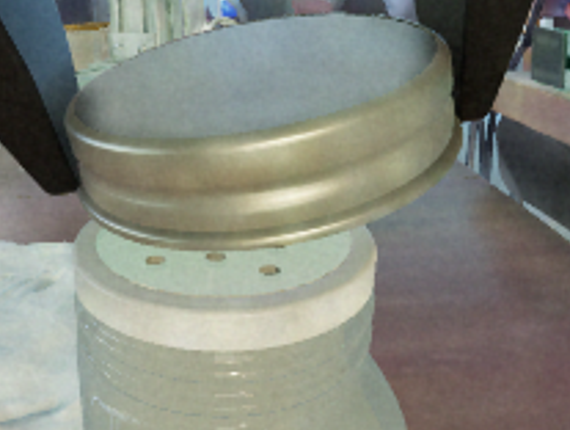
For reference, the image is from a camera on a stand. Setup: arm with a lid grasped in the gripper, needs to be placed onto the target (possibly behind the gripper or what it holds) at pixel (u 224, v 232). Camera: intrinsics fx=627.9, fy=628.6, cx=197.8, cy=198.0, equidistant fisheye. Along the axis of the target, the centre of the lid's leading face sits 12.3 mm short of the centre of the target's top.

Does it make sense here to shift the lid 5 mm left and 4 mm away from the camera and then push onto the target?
Not yet. Tilt the lid's rear end 10° right and 8° away from the camera, pivoting on its lower end. Then make that move, and push it straight on.

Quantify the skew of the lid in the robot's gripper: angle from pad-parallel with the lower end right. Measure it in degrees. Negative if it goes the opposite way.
1
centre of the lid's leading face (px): [268, 146]
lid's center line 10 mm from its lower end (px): [252, 65]
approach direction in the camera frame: [0.03, 0.94, 0.35]
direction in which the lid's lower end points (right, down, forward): [0.21, 0.86, 0.46]
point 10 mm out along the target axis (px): [223, 157]
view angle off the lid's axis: 66°
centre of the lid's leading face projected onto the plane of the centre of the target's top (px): [267, 244]
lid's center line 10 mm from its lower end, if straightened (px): [268, 61]
